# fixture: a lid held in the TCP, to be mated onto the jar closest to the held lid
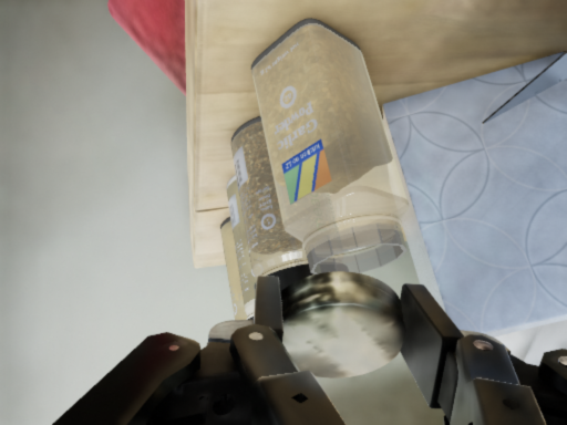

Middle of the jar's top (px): (358, 261)
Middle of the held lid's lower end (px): (335, 314)
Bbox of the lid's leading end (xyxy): [269, 271, 401, 351]
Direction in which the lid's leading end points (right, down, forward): [-0.01, -0.67, 0.74]
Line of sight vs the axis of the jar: 75 degrees
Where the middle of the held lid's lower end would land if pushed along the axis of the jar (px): (321, 252)
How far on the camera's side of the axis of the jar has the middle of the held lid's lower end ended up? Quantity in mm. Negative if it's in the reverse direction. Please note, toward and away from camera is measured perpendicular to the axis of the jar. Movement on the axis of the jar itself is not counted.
22.8
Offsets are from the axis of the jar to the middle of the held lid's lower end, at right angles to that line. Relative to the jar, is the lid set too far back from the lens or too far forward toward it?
Too far forward toward the lens, 22.8 mm.
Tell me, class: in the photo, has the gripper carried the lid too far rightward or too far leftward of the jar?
It has carried it too far leftward.
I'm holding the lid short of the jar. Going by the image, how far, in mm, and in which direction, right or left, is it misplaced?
12.5 mm, left
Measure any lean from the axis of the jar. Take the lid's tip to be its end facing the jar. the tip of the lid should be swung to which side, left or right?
left
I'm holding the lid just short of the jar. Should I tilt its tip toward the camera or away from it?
Toward the camera.
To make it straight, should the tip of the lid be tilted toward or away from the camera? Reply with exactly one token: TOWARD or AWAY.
TOWARD
